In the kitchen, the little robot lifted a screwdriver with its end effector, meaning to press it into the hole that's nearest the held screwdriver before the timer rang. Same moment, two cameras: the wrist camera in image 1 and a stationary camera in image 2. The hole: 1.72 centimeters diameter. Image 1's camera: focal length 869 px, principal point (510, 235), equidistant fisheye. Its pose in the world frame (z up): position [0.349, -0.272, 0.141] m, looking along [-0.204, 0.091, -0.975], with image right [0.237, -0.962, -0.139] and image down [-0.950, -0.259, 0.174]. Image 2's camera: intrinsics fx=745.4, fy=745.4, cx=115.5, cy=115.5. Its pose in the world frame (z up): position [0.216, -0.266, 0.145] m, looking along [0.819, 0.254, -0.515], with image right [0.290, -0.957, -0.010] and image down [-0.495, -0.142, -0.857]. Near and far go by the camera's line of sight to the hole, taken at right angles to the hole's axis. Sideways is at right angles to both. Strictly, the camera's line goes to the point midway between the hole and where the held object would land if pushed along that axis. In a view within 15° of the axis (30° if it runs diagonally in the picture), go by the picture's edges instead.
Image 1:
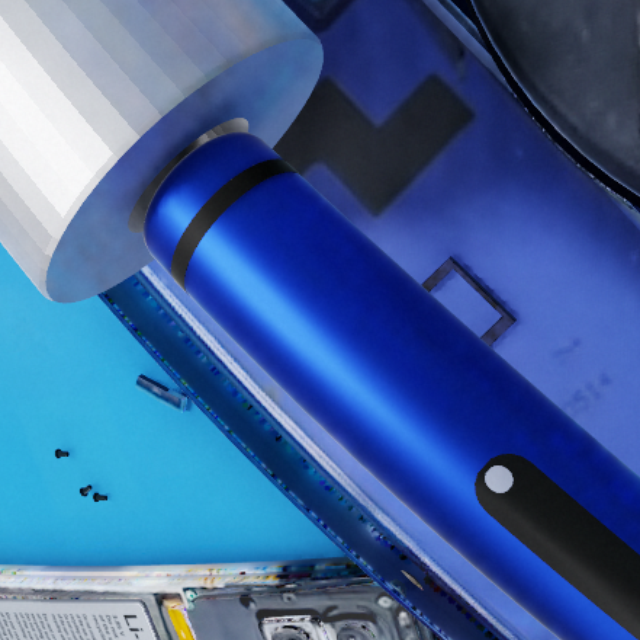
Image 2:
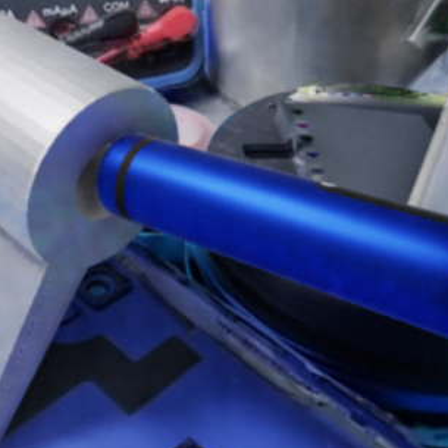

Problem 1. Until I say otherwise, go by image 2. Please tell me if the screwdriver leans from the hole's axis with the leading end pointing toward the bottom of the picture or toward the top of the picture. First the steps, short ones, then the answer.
Leading end at (120, 172)
50 mm back along its center line: (368, 250)
If it were straight, that would be at (342, 314)
The difference has a component of 67.9 px toward the top of the picture
At about 6.64 px/mm, that's 67.9 / 6.64 = 10.2 mm
Its tail end leans asin(10.2 / 50) = 12° that way, so its leading end points toward the bottom of the picture
So: down
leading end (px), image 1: (196, 186)
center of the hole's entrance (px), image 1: (189, 176)
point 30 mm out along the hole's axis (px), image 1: (382, 382)
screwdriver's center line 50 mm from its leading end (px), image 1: (567, 530)
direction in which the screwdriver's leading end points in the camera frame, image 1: [-0.75, -0.64, 0.16]
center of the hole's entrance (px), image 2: (108, 181)
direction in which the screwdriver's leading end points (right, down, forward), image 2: [-0.74, -0.19, 0.64]
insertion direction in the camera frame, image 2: [-0.66, -0.38, 0.64]
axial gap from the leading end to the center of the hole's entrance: 2.2 mm
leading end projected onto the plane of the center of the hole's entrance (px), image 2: (112, 167)
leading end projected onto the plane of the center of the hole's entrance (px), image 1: (182, 171)
